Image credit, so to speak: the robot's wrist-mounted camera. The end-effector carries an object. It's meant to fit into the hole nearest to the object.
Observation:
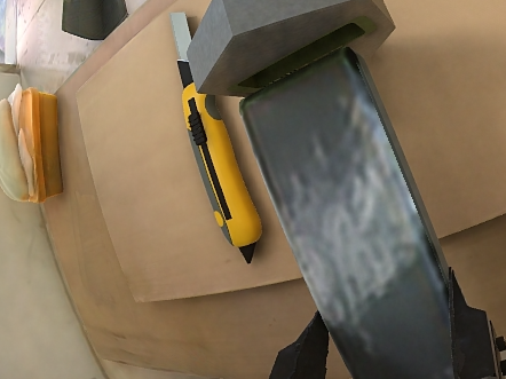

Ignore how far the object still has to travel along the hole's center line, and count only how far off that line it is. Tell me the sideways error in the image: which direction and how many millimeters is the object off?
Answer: Left, 4 mm
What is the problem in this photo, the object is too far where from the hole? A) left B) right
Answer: A
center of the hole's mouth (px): (300, 58)
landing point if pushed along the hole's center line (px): (292, 64)
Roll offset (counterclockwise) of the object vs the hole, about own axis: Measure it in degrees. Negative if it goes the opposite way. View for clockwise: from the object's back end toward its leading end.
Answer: -2.2
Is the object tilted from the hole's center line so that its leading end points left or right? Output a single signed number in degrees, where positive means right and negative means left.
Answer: -0.4
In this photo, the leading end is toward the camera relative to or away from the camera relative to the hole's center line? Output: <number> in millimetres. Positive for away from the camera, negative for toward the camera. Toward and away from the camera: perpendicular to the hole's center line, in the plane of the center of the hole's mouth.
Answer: 4
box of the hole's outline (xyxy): [235, 21, 367, 88]
